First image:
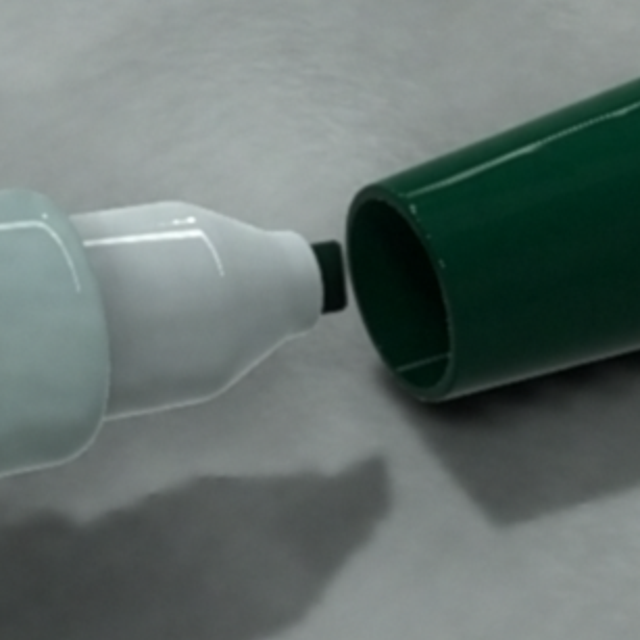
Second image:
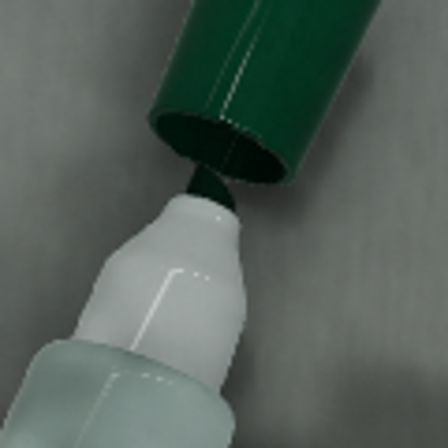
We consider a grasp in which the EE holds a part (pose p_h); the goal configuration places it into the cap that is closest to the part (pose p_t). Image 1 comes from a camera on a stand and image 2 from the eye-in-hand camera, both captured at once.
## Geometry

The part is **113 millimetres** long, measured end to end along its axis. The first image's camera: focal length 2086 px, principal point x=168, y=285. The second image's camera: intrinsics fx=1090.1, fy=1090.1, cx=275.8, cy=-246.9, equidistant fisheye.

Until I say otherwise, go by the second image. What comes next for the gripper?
Swing the part's tail end 3° to the left and 9° further from the camera, pivoting on its leading end. Move the part 2.6 mm further from the camera. Then guide it straight in.
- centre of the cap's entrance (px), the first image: x=398, y=294
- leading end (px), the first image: x=353, y=271
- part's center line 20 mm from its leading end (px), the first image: x=78, y=317
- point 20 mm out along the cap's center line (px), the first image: x=129, y=382
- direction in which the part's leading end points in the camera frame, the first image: [0.90, -0.15, 0.40]
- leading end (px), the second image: x=210, y=169
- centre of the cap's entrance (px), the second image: x=220, y=149
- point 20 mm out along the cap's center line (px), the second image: x=135, y=335
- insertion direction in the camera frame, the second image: [0.36, -0.69, 0.63]
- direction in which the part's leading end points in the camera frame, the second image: [0.28, -0.60, 0.75]
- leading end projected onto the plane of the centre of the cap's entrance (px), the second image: x=223, y=141
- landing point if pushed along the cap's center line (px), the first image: x=393, y=258
